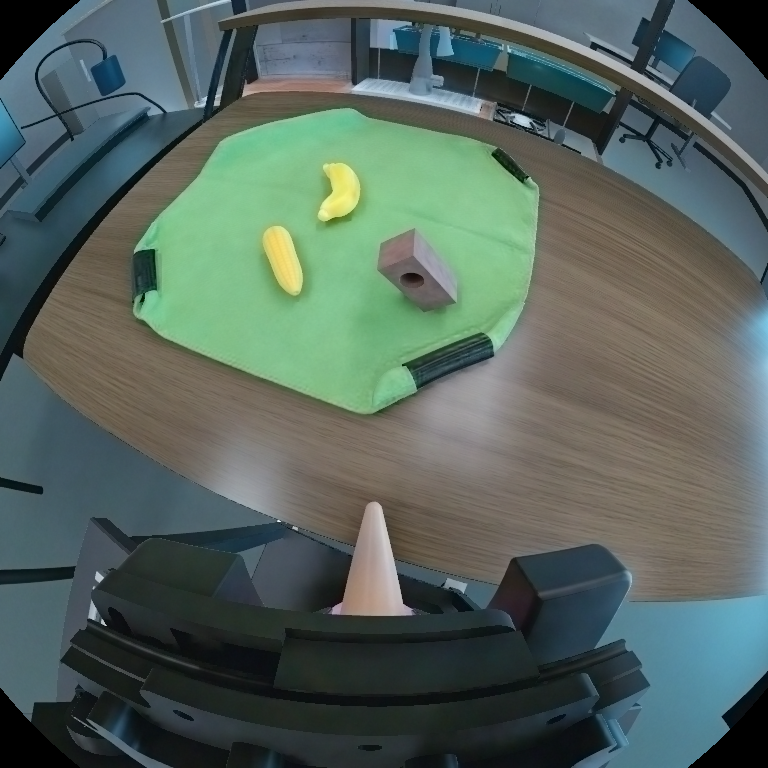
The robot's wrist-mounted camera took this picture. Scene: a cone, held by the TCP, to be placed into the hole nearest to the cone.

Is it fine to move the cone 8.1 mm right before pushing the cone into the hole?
Not yet. Tilt the cone's rear end 4 degrees left and 16 degrees towards the camera, pivoting on its leading end. Then make that move, and push it straight in.

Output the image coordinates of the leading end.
[373, 501]

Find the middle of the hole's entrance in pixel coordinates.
[411, 280]

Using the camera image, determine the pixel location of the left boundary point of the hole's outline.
[399, 279]

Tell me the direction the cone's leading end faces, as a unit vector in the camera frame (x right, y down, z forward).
[0.02, -1.00, 0.09]

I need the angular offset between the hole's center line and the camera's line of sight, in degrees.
51

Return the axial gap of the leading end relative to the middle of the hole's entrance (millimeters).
104.4

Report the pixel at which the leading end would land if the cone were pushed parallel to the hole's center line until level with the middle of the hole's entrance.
[395, 278]
